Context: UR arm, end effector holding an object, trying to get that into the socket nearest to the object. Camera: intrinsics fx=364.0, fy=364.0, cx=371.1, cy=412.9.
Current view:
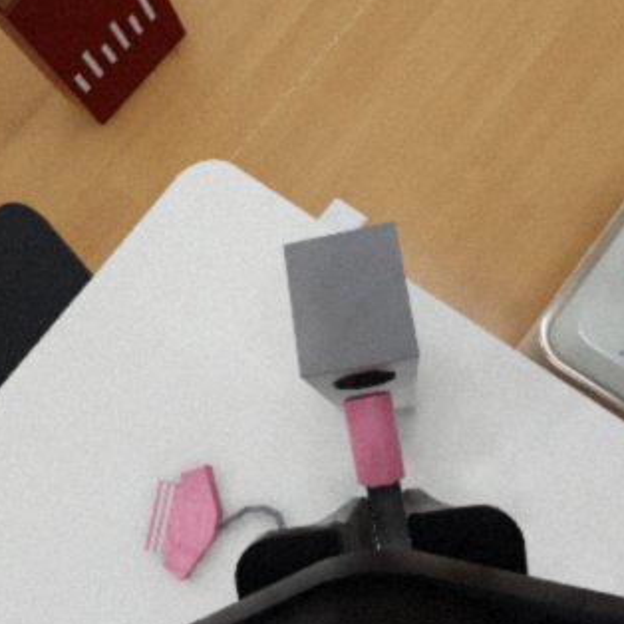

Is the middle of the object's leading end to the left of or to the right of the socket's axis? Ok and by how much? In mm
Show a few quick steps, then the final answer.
Leading end at (366, 394), socket at (364, 380)
Gap along the axis ≈ 4.5 mm
Pushed straight in, it lands at (365, 383)
Its miss has a component of 0.3 px to the right
Scale that way ≈ 2.57 px/mm
Offset = 0.3 / 2.57 = 0.1 mm
=> Right, 0.1 mm

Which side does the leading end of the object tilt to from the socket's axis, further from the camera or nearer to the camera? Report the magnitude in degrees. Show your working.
If it were straight, the object would be seen about 78° from end-on
It's seen about 94° from end-on
Its back end leans 94 - 78 = 16° further from the camera, so its leading end points nearer to the camera
=> Nearer, 16 degrees

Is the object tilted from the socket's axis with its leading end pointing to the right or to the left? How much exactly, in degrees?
Left, 1 degree

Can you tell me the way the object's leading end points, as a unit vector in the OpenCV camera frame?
[-0.18, -0.98, -0.12]

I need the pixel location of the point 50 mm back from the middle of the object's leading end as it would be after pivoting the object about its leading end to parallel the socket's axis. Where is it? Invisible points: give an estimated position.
(387, 525)

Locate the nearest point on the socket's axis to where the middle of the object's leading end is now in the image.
(366, 392)
